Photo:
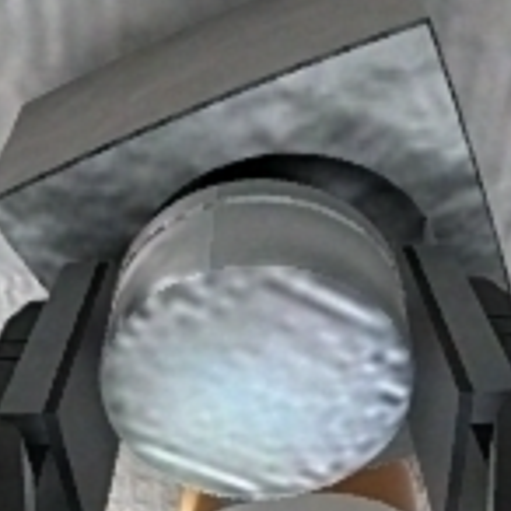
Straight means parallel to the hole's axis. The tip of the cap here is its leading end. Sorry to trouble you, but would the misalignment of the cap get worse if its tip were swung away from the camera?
Yes

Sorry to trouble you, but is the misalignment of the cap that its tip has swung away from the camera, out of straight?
Yes

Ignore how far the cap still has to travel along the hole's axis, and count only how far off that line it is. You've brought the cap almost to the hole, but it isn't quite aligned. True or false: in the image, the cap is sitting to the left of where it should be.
True
